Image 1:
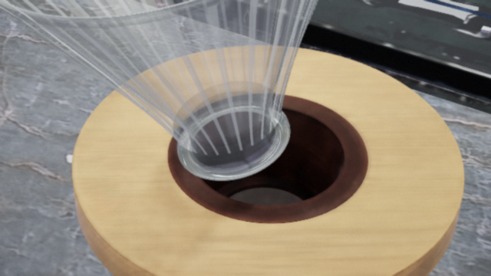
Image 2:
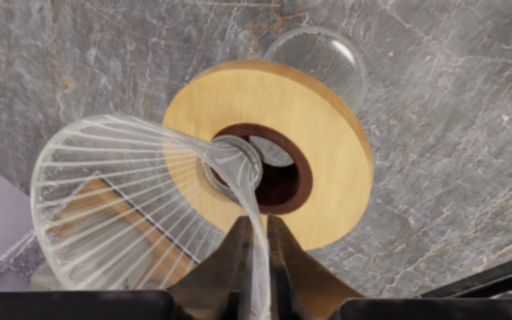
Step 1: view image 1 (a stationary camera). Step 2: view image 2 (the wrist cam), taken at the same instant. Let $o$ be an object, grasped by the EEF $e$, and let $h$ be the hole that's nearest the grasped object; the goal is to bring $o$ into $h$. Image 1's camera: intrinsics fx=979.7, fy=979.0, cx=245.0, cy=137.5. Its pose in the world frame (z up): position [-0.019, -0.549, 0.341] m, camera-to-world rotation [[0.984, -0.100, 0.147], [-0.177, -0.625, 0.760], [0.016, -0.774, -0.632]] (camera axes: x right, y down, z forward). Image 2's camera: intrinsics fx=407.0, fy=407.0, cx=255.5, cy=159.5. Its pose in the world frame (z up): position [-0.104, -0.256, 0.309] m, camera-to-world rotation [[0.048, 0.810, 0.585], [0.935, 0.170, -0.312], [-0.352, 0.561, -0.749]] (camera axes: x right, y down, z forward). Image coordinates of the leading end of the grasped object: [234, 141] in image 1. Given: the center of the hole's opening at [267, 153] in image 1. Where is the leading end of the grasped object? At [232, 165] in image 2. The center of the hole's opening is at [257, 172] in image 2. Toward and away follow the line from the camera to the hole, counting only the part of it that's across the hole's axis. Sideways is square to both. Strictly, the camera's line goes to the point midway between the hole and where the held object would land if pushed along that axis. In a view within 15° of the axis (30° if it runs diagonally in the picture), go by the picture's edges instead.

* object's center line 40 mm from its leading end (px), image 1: [201, 32]
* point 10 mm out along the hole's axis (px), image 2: [250, 183]
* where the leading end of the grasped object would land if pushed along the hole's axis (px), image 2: [241, 151]
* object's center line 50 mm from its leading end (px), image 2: [182, 211]

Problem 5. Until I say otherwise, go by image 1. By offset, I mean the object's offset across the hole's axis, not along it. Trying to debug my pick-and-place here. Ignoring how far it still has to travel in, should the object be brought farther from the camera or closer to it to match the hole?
Farther

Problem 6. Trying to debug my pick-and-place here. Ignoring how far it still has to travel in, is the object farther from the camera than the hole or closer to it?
Closer
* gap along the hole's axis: 12.9 mm

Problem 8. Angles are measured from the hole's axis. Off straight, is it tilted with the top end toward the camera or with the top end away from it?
Top toward
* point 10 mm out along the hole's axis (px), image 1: [268, 127]

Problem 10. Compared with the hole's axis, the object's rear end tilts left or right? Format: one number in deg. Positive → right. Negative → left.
-13
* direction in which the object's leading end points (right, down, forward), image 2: [0.35, -0.36, 0.86]
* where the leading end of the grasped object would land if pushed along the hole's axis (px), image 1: [233, 174]
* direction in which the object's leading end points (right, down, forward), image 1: [0.21, 0.73, 0.65]
